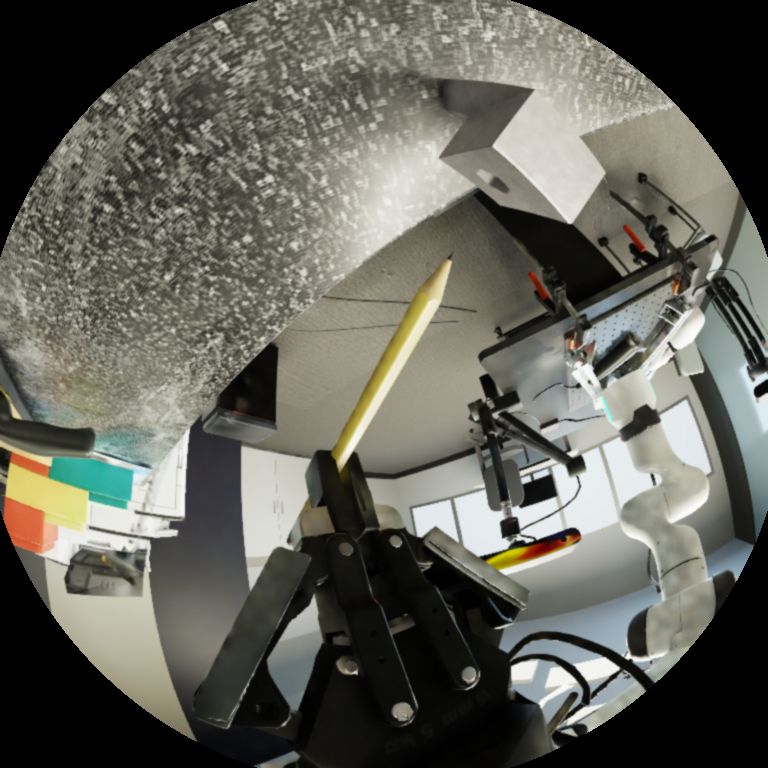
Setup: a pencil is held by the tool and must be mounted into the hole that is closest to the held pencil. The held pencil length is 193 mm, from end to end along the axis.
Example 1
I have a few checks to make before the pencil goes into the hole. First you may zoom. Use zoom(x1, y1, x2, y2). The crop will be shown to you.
zoom(350, 120, 610, 380)
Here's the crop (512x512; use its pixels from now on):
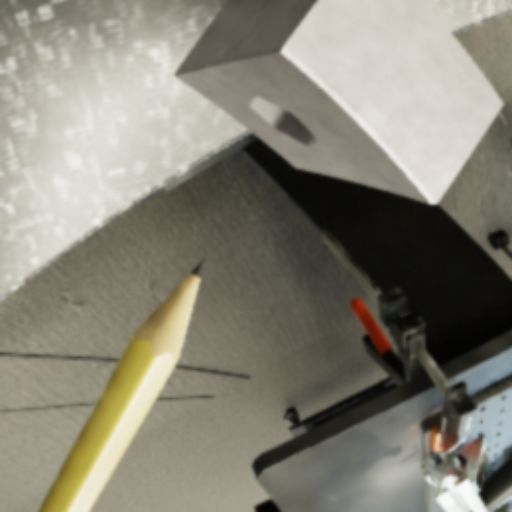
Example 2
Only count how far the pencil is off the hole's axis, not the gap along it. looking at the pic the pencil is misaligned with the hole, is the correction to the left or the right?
to the left
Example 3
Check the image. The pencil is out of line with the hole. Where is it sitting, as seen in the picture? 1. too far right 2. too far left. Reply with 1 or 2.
1
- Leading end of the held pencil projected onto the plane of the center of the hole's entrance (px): [295, 130]
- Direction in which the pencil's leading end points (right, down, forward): [0.43, -0.76, -0.48]
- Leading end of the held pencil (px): [205, 258]
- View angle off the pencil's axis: 87.9°
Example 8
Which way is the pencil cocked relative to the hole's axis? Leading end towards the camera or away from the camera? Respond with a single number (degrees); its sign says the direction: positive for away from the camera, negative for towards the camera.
1.9
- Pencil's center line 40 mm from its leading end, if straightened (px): [67, 462]
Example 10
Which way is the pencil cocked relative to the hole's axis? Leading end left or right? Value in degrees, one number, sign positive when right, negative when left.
-4.8
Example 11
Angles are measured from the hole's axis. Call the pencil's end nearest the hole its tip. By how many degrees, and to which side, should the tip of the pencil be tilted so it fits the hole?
4.8° to the right
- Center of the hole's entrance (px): [282, 121]
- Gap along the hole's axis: 24.4 mm
